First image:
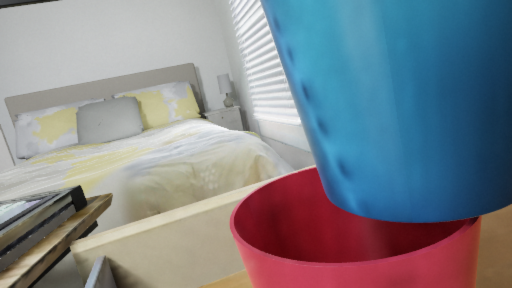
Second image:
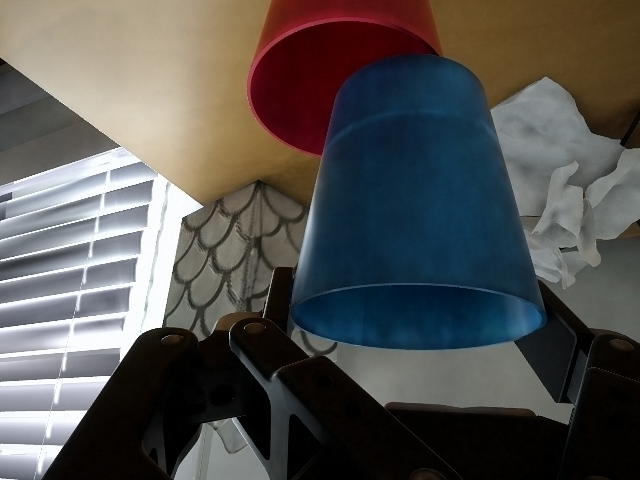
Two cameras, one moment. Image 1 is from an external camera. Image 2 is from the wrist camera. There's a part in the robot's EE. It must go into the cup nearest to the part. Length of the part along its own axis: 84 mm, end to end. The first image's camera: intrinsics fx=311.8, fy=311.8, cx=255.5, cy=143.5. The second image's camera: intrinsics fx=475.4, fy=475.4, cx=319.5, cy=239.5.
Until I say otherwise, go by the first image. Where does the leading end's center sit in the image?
[414, 179]

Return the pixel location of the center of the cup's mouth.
[341, 196]

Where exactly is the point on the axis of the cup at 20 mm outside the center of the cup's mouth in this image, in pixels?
[332, 139]

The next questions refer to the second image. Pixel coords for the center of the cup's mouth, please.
[347, 101]

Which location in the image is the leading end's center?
[407, 109]

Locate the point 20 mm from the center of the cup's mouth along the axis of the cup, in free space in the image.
[346, 144]

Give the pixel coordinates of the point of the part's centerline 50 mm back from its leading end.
[409, 227]

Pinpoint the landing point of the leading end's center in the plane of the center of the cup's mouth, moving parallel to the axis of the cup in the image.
[407, 105]

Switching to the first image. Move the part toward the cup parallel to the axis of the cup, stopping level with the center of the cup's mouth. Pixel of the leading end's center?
[414, 186]

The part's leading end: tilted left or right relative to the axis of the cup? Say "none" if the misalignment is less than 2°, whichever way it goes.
none

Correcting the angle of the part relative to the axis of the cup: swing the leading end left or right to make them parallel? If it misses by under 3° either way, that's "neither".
neither

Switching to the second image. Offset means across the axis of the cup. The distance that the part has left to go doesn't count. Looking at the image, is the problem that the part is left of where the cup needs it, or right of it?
It's right of it.

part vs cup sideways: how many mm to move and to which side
22.9 mm, left

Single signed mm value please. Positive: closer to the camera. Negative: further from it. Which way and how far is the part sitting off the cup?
-3.2

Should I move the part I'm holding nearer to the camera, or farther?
I should move it nearer.
